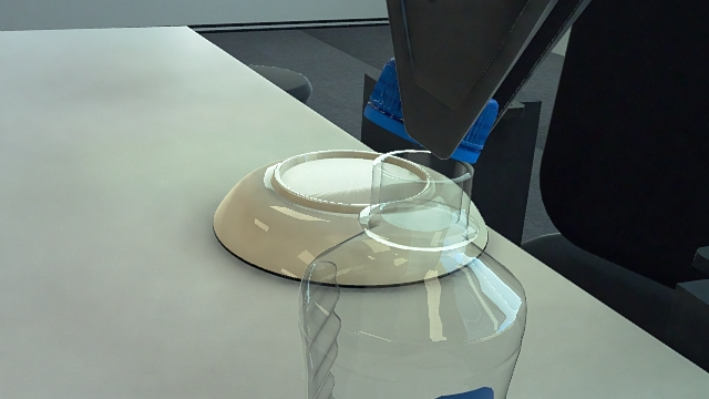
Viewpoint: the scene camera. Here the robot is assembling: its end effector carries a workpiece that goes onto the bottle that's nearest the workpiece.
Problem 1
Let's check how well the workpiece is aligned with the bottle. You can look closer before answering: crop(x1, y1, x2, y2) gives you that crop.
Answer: crop(320, 50, 500, 230)
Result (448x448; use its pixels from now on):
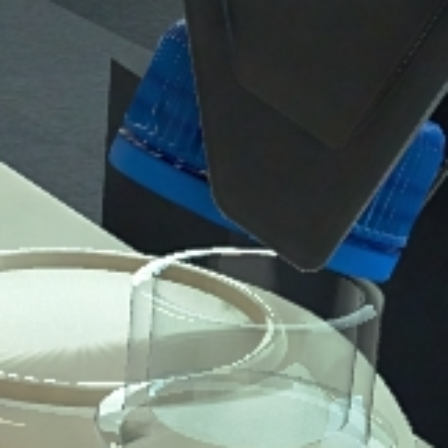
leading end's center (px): (247,217)
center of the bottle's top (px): (258,286)
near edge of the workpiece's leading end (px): (254,239)
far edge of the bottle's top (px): (261,247)
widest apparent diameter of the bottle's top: 253 px
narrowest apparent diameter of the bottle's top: 83 px
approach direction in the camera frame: [-0.05, 0.92, 0.38]
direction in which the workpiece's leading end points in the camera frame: [-0.39, 0.90, 0.21]
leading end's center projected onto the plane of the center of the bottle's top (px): (241,283)

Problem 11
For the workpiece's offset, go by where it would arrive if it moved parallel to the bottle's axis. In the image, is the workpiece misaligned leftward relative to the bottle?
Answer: Yes

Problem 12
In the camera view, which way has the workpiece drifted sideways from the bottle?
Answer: To the left

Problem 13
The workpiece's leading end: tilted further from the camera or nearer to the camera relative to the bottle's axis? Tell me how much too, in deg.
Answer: nearer, 11.0 degrees

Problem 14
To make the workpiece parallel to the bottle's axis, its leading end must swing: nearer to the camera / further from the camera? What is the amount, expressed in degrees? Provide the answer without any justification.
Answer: further, 11.0 degrees

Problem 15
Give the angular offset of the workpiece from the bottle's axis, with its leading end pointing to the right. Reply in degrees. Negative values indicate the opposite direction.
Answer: -19.0

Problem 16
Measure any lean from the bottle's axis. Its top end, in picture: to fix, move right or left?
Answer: left
